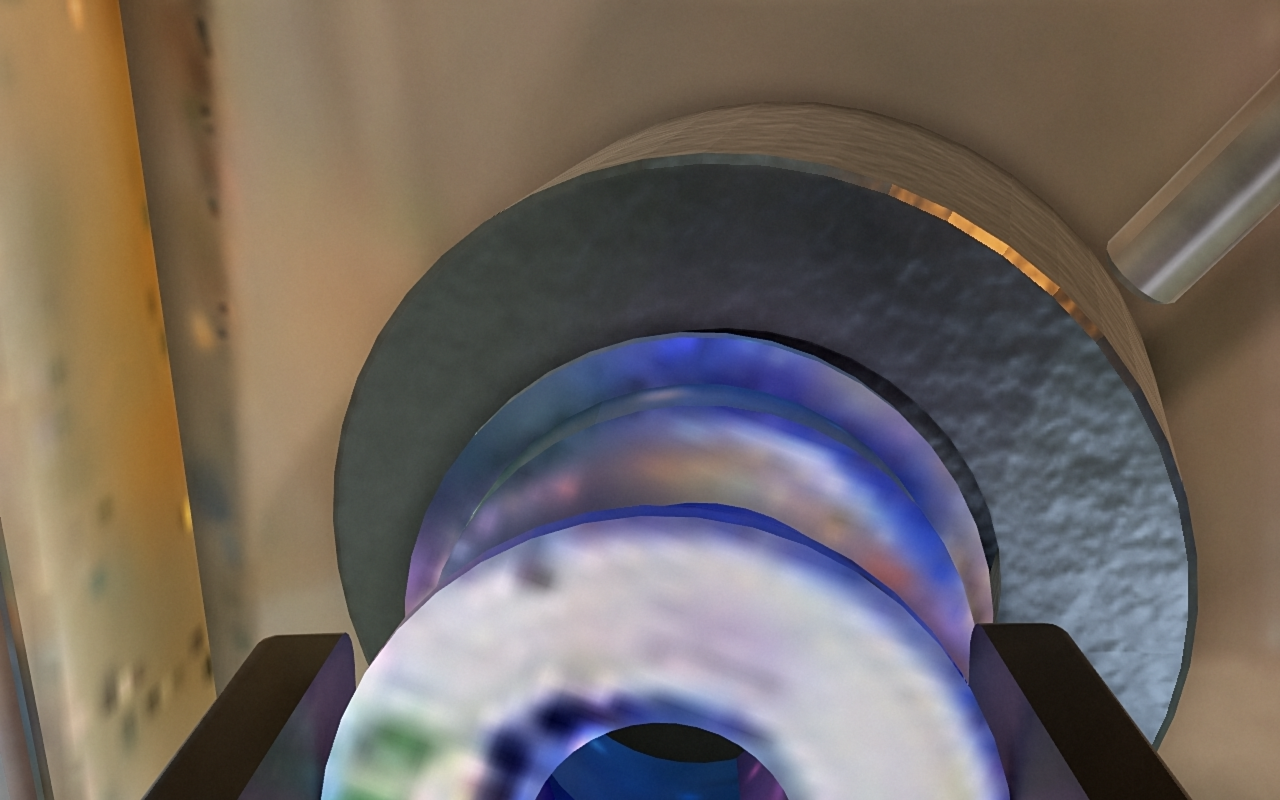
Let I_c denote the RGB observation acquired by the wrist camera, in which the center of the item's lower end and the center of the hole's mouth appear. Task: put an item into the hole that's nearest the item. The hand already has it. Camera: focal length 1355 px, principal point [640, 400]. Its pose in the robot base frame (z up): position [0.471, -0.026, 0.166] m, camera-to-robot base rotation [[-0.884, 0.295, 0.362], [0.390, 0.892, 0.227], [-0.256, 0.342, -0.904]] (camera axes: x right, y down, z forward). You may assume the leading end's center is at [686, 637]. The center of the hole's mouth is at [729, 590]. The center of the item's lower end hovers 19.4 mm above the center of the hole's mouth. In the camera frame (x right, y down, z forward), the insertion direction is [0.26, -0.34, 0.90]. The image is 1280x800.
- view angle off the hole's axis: 30 deg
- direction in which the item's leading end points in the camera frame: [0.04, -0.14, 0.99]
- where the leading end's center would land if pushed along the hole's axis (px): [726, 548]
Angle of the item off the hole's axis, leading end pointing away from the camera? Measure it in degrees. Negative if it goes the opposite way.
16
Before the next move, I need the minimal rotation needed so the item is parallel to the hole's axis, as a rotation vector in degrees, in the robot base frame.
[-7, 16, 0]
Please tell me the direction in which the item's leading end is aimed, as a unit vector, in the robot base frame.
[0.28, 0.11, -0.95]
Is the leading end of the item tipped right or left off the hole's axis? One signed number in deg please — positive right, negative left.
-7
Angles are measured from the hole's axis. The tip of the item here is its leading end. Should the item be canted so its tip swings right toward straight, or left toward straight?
Right
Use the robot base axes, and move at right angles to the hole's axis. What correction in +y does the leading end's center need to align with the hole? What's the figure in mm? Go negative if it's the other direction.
4.8
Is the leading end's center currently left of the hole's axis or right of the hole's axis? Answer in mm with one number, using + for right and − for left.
-2.1
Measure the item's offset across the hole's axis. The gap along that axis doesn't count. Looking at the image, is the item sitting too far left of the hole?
Yes
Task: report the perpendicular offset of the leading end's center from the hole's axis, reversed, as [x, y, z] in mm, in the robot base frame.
[1.6, 4.8, 0.0]
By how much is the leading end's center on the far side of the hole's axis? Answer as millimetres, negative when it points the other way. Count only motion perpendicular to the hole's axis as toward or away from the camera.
-4.7
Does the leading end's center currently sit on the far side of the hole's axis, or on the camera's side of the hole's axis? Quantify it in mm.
4.7 mm to the camera's side
